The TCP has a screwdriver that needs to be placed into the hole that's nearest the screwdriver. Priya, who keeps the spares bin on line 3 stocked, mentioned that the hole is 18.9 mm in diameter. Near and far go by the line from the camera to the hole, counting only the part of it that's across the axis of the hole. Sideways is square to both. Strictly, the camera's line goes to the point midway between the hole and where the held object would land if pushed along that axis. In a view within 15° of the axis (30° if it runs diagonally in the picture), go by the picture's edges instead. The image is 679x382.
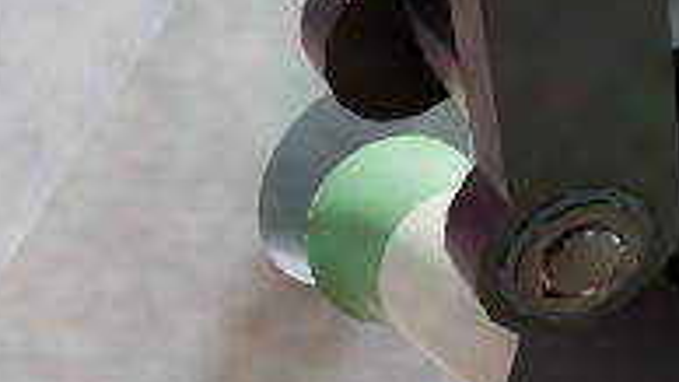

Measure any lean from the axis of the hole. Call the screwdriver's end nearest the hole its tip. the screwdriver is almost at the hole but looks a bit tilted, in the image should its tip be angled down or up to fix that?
its tip should be angled up.
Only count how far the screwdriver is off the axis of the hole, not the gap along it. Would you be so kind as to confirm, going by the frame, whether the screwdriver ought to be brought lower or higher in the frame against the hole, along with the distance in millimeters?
Higher, 1.3 mm
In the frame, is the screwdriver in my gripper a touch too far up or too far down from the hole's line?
down
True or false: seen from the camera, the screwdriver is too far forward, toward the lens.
False
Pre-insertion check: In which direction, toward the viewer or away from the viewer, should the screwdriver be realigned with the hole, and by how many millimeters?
Toward the viewer, 0.9 mm
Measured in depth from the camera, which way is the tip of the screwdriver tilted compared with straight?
Away from the camera
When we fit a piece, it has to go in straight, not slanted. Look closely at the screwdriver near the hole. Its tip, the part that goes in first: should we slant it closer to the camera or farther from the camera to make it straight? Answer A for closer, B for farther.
A
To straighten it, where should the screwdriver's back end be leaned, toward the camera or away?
It should be leaned away from the camera.
